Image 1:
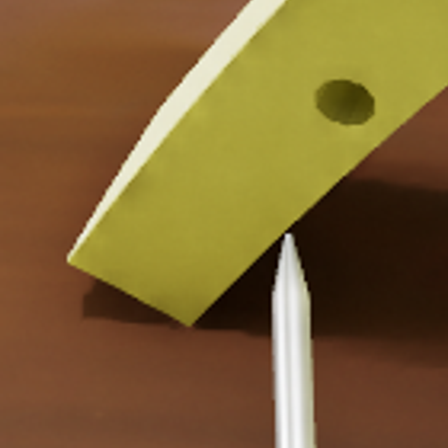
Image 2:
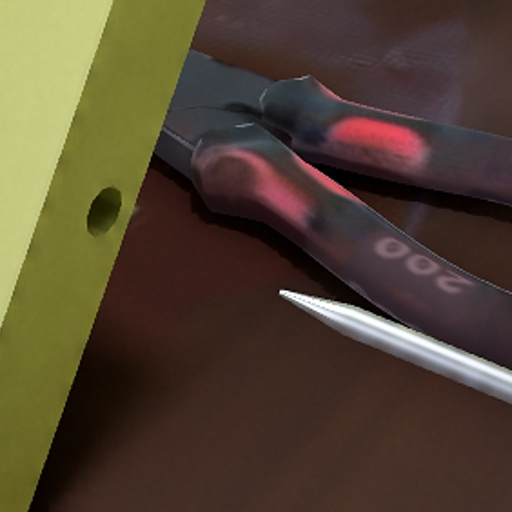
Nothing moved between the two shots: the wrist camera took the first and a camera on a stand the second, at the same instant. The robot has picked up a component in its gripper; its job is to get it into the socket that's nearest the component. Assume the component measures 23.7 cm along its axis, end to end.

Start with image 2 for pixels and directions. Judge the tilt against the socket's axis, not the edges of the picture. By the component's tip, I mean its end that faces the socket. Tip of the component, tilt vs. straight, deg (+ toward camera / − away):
21°
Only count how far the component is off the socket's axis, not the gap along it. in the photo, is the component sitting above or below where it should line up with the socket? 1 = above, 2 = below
2
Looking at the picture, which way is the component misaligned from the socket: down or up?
Down
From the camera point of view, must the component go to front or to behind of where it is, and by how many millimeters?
To front, 1.5 mm
